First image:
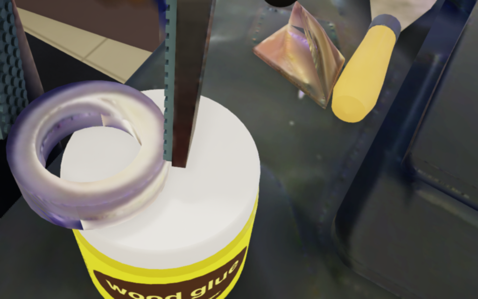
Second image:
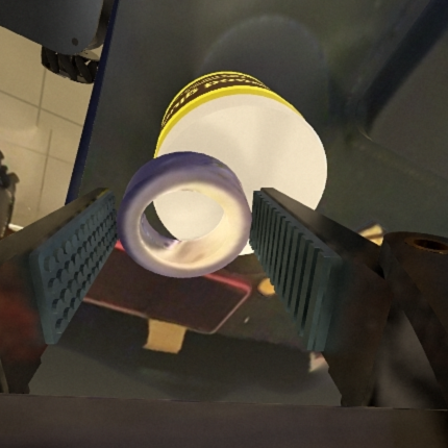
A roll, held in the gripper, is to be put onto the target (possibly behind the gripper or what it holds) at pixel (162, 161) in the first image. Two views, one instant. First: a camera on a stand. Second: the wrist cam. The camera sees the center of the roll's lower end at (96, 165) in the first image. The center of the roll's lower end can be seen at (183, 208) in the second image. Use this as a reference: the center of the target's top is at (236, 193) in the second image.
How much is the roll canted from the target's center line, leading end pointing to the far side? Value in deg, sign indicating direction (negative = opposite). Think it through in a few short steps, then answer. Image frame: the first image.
If it were straight, the roll would be seen about 34° from end-on
It's seen about 35° from end-on
Its rear end leans 35 - 34 = 1° to the far side, so its leading end points to the near side
So: -1

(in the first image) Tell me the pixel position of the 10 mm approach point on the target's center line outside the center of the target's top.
(161, 146)

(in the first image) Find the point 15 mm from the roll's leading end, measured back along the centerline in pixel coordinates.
(90, 141)

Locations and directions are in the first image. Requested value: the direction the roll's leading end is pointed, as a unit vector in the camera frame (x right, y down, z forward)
[-0.09, 0.58, 0.81]

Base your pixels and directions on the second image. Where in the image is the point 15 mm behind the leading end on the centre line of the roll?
(183, 228)

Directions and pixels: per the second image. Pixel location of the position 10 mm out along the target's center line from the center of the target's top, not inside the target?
(240, 205)

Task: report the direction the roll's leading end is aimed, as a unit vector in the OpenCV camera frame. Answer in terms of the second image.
[0.03, -0.58, 0.82]

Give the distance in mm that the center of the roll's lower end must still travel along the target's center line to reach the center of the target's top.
2.0 mm

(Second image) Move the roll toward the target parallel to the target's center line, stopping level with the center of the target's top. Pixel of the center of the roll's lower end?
(183, 206)

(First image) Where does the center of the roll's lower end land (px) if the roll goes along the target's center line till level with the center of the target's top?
(96, 168)

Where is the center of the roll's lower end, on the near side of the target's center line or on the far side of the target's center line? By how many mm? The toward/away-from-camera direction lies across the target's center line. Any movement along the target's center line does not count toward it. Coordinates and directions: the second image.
Far side, 2.6 mm

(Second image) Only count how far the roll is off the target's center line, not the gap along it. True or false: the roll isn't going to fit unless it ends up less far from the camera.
True
